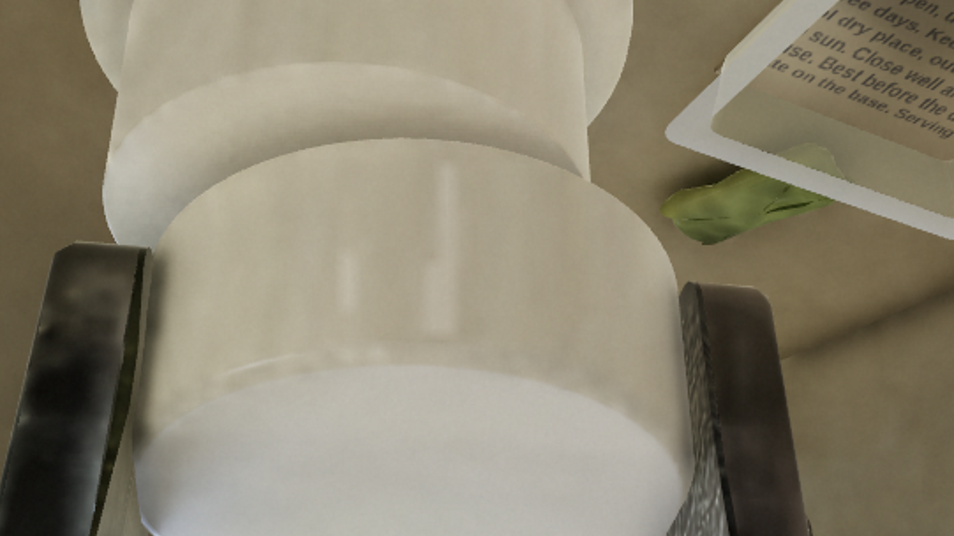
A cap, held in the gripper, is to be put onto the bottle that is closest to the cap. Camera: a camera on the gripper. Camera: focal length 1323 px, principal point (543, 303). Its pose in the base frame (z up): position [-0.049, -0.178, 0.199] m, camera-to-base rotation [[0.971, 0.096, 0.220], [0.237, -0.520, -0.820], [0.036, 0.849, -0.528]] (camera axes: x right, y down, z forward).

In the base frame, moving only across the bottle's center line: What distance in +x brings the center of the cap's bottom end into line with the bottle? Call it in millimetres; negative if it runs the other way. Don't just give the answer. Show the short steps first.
Move right ≈ -5.6 mm, along [0.99, 0.12, 0.00]
Move away from the camera ≈ -5.7 mm, along [0.12, -0.99, 0.00]
x: -5.6 × 0.99 + -5.7 × 0.12 = -6.2 mm
Final answer: -6.2
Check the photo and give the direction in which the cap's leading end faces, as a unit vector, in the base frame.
[0.01, -0.03, -1.00]
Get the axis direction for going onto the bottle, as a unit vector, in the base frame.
[0.00, 0.00, -1.00]
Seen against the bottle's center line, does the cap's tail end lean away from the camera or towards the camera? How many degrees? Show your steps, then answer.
If it were straight, the cap would be seen about 58° from end-on
It's seen about 57° from end-on
Its tail end leans 58 - 57 = 1° towards the camera, so its leading end points away from the camera
Final answer: 1° towards
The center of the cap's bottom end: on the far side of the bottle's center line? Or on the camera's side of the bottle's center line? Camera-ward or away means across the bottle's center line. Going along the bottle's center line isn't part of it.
far side
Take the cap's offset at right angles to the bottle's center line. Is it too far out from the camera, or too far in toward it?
Too far out from the camera, 5.7 mm.
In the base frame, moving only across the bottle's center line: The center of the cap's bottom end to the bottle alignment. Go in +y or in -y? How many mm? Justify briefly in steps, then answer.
Move right ≈ -5.6 mm, along [0.99, 0.12, 0.00]
Move away from the camera ≈ -5.7 mm, along [0.12, -0.99, 0.00]
y: -5.6 × 0.12 + -5.7 × -0.99 = 5.0 mm
Final answer: 5.0 mm +y
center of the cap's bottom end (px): (418, 311)
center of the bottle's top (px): (355, 231)
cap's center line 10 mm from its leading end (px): (416, 412)
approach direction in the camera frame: [-0.04, -0.85, 0.53]
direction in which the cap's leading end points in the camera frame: [-0.03, -0.83, 0.56]
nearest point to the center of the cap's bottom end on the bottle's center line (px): (353, 273)
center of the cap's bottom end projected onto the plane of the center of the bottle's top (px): (419, 270)
